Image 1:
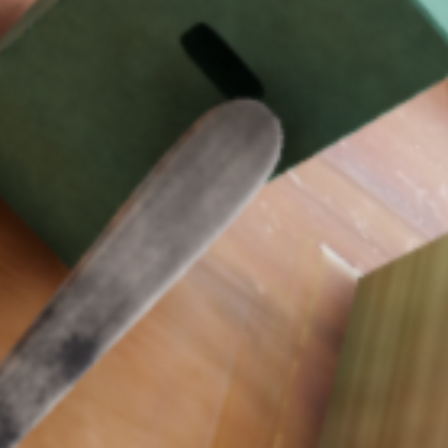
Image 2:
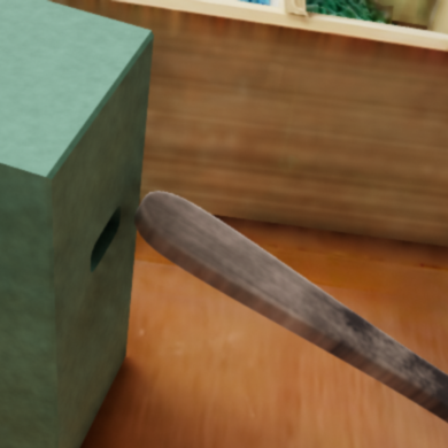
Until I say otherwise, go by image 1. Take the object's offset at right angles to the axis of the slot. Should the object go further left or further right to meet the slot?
left

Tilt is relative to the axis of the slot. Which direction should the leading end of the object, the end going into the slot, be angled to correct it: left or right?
left

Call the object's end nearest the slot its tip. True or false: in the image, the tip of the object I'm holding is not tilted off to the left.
True

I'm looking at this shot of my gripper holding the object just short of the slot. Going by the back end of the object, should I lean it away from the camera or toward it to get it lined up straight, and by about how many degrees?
Toward the camera, 19.2°
